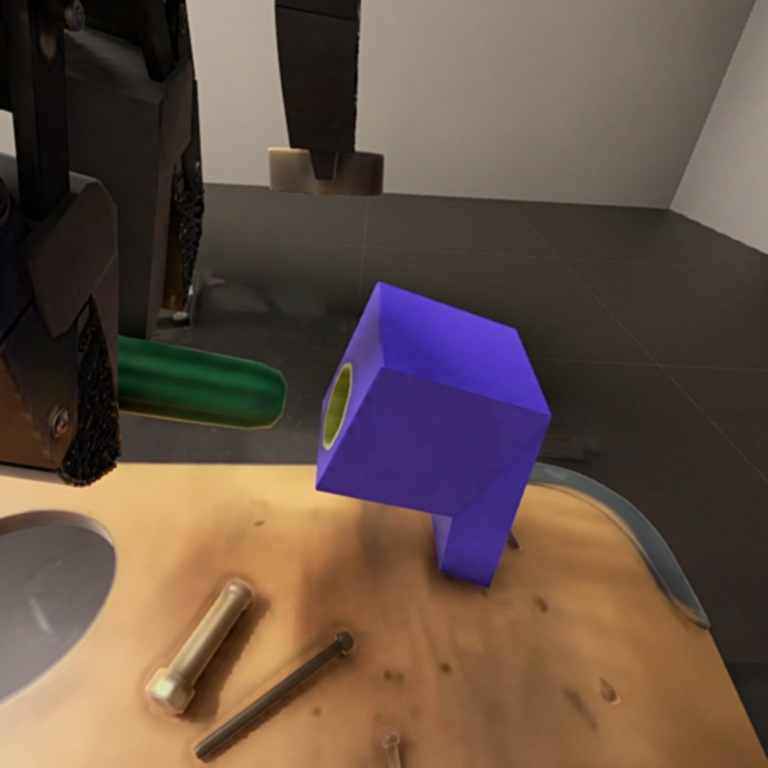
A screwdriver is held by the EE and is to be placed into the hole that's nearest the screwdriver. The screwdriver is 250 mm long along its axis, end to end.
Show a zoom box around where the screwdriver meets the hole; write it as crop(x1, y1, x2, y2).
crop(80, 200, 410, 530)
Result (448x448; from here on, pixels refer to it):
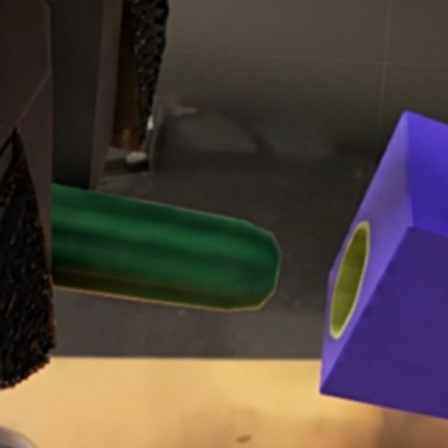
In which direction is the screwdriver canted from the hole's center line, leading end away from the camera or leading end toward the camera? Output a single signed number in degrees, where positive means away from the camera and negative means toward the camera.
-6.0
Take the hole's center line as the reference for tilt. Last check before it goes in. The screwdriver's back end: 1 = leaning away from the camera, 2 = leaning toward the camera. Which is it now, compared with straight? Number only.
1
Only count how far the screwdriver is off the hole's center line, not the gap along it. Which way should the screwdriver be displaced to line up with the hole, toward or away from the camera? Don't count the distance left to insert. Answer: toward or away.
toward
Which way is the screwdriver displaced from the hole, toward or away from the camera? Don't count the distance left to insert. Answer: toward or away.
away
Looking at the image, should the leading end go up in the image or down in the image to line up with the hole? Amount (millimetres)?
up, 2.8 mm
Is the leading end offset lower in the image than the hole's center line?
yes
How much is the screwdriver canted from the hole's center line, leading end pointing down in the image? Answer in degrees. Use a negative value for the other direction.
-4.8
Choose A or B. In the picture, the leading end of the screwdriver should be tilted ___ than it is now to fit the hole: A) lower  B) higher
A
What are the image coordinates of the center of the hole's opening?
[348, 278]
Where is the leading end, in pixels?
[277, 272]
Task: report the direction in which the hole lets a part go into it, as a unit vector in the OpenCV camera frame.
[0.92, 0.26, 0.29]
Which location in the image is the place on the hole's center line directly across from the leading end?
[283, 262]
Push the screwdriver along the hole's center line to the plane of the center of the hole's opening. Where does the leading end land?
[340, 288]
